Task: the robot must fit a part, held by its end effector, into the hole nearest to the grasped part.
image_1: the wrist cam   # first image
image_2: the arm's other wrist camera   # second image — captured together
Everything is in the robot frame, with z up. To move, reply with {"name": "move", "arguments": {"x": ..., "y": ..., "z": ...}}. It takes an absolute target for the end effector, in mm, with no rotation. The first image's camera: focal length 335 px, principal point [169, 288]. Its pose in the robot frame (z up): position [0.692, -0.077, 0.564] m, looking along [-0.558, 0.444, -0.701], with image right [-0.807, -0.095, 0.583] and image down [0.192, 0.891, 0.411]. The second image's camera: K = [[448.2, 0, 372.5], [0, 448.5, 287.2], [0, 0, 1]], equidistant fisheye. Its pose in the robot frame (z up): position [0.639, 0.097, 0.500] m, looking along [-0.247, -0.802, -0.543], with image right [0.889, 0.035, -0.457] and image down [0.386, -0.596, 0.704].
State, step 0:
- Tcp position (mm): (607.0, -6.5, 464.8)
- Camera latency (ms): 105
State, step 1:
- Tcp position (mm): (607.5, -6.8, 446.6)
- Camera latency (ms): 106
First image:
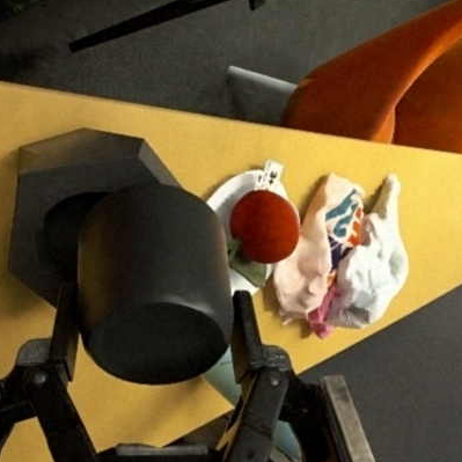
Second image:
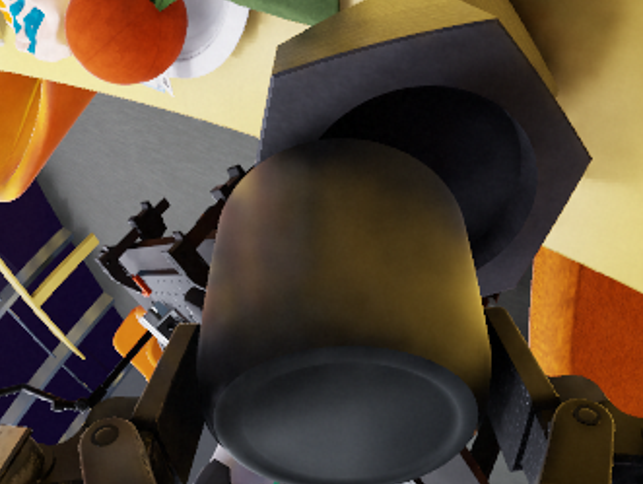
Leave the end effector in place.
{"name": "move", "arguments": {"x": 607.5, "y": -6.8, "z": 446.6}}

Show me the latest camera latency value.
106 ms

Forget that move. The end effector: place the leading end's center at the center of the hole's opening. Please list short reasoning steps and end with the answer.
Now at (607.5, -6.8, 446.6)
Move by (16.7, 11.2, -24.2)
x: 607.5 + 16.7 = 624.2
y: -6.8 + 11.2 = 4.4
z: 446.6 - 24.2 = 422.4
=> {"name": "move", "arguments": {"x": 624.2, "y": 4.4, "z": 422.4}}
